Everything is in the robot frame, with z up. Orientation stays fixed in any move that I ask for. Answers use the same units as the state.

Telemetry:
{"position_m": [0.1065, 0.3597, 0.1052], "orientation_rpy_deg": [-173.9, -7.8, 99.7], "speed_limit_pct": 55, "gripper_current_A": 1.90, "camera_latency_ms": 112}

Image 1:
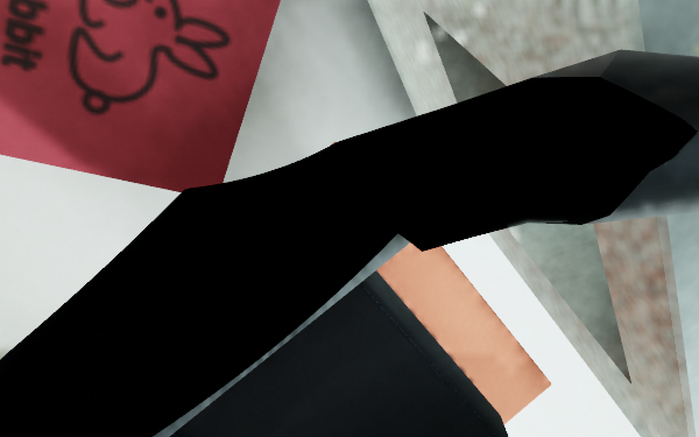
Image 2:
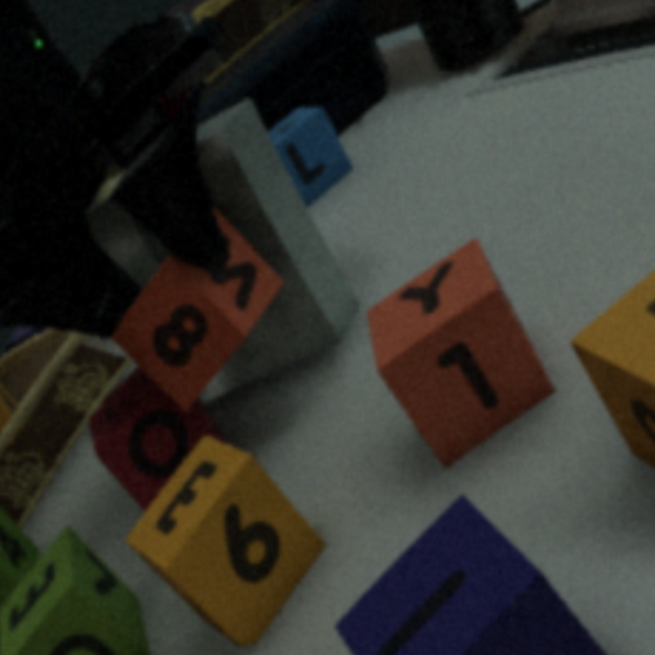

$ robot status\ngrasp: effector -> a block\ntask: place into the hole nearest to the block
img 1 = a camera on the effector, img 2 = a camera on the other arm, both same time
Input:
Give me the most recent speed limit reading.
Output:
55%
